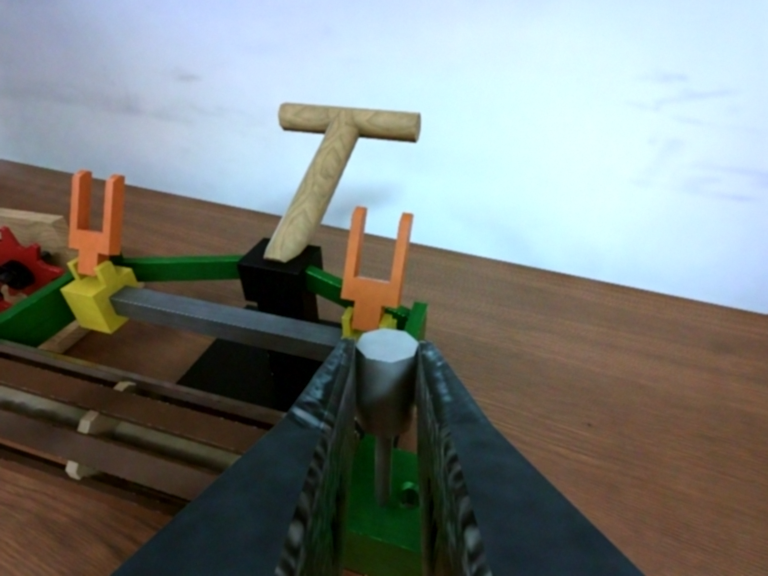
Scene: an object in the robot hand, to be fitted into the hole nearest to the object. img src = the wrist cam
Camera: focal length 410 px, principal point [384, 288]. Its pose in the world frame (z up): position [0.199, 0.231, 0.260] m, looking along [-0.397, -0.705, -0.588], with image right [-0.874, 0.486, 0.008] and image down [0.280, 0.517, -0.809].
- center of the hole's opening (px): [409, 495]
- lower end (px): [382, 505]
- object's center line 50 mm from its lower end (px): [387, 358]
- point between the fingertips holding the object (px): [386, 358]
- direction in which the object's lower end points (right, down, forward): [-0.02, 0.91, 0.41]
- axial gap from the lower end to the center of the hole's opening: 1.5 mm
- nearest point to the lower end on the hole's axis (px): [409, 493]
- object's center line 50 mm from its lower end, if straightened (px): [383, 389]
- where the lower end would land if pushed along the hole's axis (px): [382, 508]

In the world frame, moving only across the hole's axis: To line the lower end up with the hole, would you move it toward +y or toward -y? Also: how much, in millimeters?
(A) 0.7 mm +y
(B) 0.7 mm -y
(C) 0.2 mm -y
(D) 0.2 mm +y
A

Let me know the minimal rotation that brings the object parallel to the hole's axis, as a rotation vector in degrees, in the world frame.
[-10, 7, 0]

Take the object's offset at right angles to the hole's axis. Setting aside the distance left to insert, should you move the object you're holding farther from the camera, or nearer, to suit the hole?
Farther

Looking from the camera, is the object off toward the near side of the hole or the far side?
Near side

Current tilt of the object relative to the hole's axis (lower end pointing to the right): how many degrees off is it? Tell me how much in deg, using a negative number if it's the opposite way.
-0.1

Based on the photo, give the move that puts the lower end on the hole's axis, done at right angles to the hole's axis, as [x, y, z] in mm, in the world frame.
[-8.8, 0.7, 0.0]

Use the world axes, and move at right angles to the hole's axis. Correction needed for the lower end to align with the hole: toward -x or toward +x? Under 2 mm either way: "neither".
-x

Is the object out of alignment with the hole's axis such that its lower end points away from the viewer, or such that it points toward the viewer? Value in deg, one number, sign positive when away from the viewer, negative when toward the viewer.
-12.1

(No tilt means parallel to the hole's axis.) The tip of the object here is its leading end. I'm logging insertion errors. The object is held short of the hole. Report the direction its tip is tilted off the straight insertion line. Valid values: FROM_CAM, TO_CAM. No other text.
TO_CAM

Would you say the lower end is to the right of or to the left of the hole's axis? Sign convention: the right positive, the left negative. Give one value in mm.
-7.8
